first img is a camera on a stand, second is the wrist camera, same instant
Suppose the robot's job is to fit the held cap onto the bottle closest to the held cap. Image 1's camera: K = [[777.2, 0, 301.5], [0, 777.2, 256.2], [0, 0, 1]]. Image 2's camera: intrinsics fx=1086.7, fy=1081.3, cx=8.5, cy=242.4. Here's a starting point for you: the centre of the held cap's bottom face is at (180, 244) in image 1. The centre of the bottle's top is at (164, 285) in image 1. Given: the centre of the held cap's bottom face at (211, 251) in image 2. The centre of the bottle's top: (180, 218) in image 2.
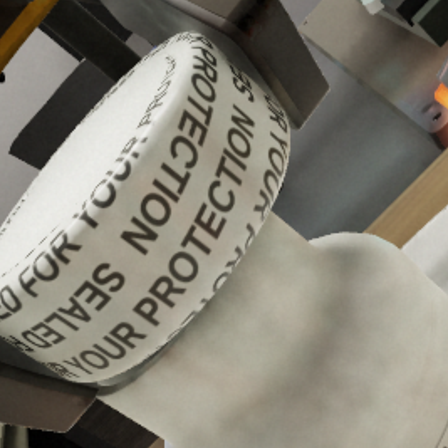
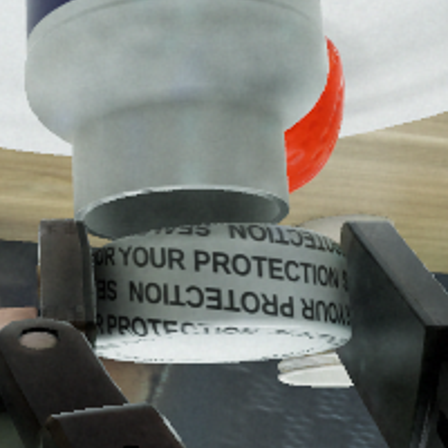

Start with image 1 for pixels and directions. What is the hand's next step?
Move the held cap 5.2 mm toward the bottom of the picture and 6.8 mm away from the viewer. Then push it straight on.

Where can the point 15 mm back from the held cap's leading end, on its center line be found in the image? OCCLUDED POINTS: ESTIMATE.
(77, 164)

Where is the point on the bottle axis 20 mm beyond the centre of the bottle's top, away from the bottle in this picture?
(30, 189)

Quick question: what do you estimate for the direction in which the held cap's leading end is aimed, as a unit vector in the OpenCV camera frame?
[0.69, 0.58, 0.43]

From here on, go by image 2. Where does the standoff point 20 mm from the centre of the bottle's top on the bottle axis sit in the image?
(186, 349)

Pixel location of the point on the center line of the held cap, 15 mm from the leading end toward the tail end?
(216, 347)

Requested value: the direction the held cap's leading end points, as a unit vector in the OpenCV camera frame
[-0.01, -0.97, 0.23]

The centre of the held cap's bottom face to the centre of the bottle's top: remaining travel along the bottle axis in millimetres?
3.5 mm

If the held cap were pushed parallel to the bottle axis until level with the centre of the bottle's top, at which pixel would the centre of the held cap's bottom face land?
(209, 229)

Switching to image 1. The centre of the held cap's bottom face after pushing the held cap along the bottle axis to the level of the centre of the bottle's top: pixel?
(203, 261)

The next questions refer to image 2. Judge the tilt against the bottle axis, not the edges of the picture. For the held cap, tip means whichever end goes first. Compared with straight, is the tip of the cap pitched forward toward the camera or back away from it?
The tip is pitched forward toward the camera.

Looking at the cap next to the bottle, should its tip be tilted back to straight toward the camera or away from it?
Its tip should be tilted back away from the camera.
